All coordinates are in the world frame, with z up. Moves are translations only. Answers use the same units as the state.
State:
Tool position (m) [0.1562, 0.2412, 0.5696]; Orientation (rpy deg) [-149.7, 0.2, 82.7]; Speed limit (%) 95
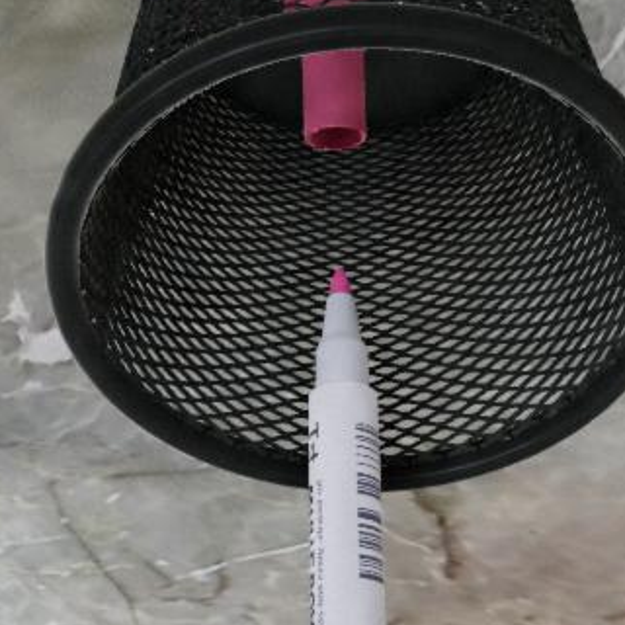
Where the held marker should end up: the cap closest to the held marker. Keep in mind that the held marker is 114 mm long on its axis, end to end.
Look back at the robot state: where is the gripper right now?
[0.1562, 0.2412, 0.5696]
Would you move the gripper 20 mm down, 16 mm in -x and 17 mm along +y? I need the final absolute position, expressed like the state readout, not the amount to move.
[0.1402, 0.2582, 0.5496]
